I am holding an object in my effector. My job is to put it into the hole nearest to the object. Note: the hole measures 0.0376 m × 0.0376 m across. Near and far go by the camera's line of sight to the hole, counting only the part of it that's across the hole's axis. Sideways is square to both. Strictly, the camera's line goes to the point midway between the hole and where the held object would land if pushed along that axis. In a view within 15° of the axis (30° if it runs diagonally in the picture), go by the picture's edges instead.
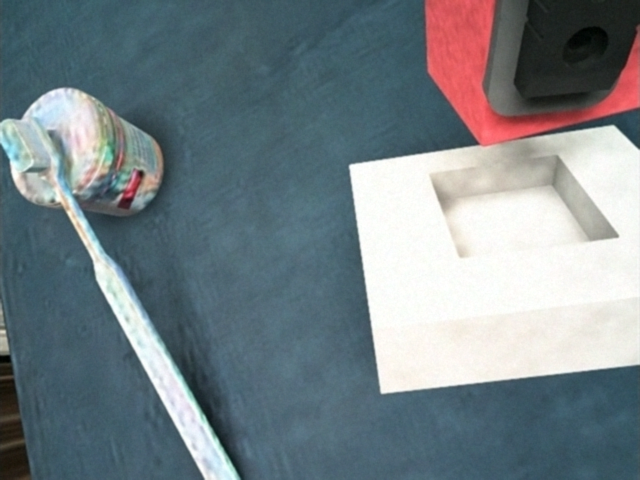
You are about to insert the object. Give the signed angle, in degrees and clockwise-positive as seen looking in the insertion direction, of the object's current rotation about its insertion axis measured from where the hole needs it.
-7°
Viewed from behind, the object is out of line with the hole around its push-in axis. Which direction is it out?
Counterclockwise
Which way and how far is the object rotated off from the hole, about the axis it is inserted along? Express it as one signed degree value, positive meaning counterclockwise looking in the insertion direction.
+7°
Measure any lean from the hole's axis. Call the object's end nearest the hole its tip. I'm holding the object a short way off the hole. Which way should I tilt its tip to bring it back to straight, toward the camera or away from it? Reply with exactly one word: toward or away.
toward
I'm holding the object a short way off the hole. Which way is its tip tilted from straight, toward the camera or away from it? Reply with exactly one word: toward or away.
away
